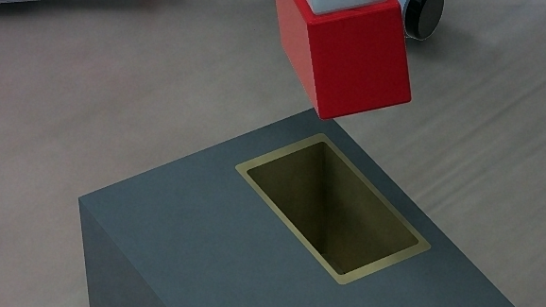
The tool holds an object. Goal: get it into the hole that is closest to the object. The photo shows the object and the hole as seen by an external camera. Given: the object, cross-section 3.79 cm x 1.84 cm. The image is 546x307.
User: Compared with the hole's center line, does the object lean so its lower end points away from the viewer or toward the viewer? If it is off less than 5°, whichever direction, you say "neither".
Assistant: toward
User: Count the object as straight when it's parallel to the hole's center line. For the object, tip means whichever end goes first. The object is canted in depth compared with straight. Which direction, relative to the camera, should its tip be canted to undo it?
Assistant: Away from the camera
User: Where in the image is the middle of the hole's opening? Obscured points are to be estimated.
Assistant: (331, 206)
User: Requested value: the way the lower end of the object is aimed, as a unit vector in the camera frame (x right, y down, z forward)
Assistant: [0.12, 0.88, 0.47]
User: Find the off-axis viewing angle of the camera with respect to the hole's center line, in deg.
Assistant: 49°
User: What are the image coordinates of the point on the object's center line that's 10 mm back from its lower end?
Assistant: (339, 28)
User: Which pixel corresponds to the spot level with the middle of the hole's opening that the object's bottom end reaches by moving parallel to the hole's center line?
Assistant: (347, 209)
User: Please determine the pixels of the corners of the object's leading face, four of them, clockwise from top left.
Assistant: (281, 46), (368, 29), (413, 103), (320, 122)
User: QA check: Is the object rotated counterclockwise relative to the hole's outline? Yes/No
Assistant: No
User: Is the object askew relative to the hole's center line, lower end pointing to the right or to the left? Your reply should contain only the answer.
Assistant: right
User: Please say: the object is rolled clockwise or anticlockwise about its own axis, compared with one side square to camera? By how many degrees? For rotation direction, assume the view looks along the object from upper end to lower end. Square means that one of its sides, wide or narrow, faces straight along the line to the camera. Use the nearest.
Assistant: anticlockwise, 10°
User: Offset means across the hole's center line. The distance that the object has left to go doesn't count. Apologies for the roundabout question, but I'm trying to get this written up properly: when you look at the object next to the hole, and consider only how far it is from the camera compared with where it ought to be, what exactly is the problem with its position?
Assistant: It's too close to the camera
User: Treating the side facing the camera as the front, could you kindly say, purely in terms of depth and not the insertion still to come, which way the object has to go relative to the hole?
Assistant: Toward the back
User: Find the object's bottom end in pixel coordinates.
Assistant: (345, 74)
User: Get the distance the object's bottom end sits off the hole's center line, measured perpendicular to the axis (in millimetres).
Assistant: 3.5 mm
